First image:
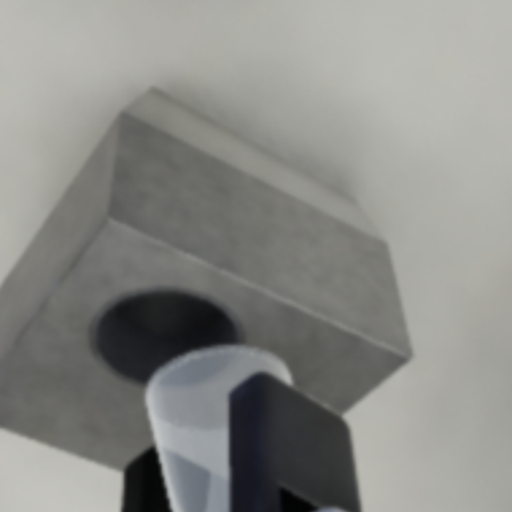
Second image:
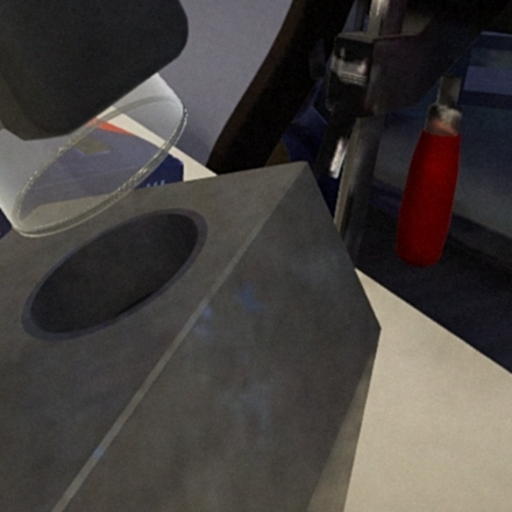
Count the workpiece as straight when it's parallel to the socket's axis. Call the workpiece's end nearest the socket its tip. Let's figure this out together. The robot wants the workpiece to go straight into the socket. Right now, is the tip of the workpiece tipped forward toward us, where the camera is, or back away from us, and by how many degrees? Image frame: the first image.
Forward toward us, 5 degrees.

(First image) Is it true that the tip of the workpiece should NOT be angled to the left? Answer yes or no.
yes

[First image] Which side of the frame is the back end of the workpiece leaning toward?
Right

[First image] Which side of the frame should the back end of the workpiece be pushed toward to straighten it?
Left

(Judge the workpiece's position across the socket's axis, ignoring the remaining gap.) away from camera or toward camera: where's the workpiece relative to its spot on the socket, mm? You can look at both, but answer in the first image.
toward camera, 9.4 mm

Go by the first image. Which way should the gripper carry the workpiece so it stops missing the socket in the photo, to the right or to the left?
It should carry it to the left.
